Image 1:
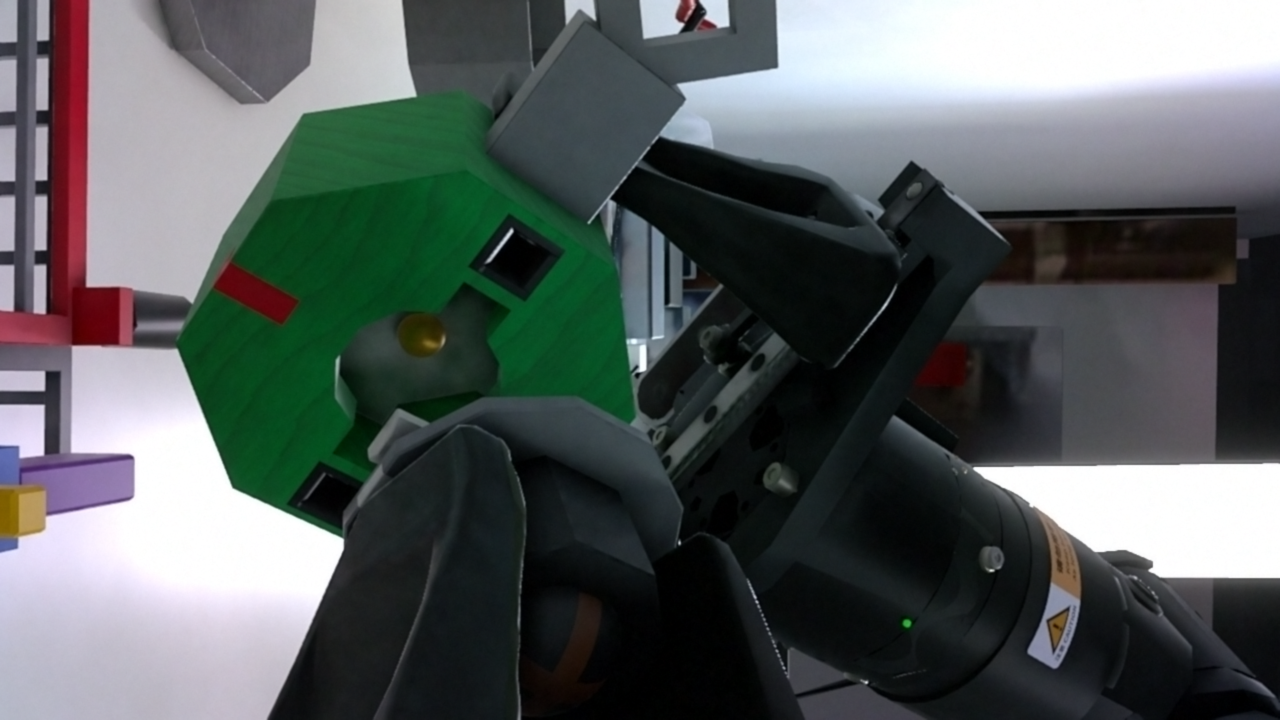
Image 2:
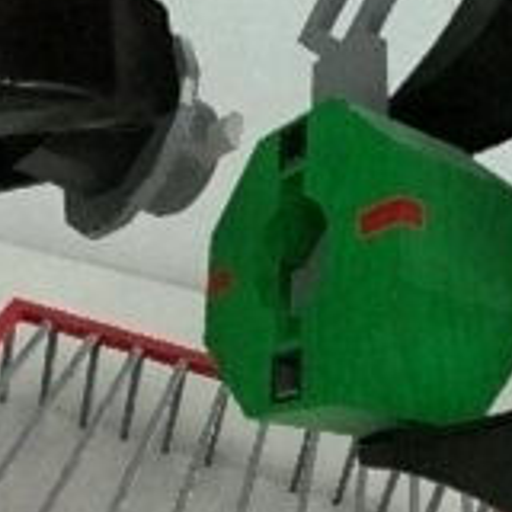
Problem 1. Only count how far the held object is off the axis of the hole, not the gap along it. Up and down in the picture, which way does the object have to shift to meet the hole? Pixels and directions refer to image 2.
Down
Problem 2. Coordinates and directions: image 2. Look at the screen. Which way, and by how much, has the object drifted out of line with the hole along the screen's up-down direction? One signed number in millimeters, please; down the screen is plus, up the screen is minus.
-11.1 mm
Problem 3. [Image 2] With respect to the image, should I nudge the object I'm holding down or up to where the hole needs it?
down
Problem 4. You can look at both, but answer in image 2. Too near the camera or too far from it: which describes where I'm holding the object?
Too near the camera.
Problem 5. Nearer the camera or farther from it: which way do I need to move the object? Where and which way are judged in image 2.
Farther from it.
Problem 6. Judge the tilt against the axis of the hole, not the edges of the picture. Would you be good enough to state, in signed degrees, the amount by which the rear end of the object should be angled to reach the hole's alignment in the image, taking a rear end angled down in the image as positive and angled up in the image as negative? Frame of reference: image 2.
+7°
